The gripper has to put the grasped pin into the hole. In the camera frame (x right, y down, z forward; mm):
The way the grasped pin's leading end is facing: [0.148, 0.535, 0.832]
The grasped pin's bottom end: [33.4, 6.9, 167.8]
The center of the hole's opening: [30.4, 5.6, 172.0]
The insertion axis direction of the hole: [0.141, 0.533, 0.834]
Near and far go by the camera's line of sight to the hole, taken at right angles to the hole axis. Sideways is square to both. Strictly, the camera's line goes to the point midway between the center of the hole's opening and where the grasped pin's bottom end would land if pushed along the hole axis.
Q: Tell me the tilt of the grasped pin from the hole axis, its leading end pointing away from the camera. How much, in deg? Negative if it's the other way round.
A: 0
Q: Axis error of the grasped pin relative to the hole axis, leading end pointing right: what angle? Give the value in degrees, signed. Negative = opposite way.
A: 0
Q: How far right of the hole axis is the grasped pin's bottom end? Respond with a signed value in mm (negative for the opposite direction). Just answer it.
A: 3.8
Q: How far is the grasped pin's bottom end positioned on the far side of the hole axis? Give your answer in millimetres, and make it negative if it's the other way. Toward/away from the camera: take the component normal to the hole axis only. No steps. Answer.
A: -3.0
